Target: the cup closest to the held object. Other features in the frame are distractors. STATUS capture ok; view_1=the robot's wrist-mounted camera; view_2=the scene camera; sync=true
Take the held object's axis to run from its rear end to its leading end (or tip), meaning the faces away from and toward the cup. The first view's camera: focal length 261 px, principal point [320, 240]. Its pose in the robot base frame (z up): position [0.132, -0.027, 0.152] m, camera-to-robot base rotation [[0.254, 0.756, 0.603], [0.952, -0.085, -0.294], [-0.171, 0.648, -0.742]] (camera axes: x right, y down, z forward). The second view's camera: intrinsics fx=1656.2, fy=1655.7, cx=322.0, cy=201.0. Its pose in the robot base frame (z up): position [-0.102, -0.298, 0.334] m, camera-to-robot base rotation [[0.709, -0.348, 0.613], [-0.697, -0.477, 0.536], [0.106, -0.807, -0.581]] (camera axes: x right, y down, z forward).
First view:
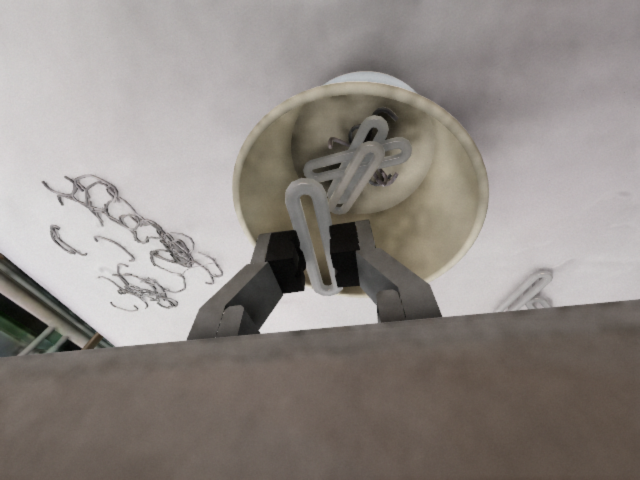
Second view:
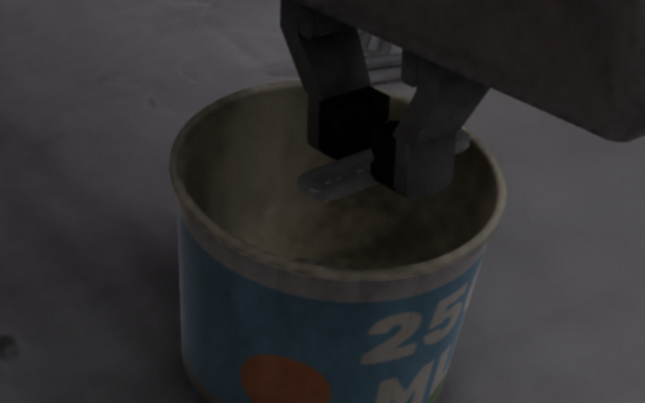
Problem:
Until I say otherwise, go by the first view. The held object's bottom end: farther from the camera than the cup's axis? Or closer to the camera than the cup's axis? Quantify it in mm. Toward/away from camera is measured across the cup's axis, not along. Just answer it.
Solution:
farther, 9.0 mm
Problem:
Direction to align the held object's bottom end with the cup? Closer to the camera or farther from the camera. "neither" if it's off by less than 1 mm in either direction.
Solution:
closer
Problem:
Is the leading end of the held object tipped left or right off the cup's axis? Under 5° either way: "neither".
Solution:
left
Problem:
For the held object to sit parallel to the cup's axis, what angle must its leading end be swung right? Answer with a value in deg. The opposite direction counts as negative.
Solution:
9.3
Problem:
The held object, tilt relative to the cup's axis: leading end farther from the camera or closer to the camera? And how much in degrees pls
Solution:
farther, 1.4°
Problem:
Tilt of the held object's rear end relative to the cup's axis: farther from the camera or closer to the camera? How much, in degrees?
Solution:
closer, 1.4°
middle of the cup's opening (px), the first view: [349, 223]
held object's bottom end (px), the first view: [318, 244]
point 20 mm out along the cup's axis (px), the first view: [344, 259]
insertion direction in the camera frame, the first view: [0.17, -0.65, 0.74]
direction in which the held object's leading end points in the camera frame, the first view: [0.01, -0.66, 0.75]
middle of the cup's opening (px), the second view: [339, 168]
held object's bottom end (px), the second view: [385, 167]
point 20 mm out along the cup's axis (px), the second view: [347, 109]
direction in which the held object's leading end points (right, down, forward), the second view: [-0.02, 0.89, 0.46]
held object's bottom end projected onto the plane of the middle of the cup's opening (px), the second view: [383, 184]
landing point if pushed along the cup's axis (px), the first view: [320, 235]
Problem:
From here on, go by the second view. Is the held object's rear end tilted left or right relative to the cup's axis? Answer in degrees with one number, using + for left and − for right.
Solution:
5.6
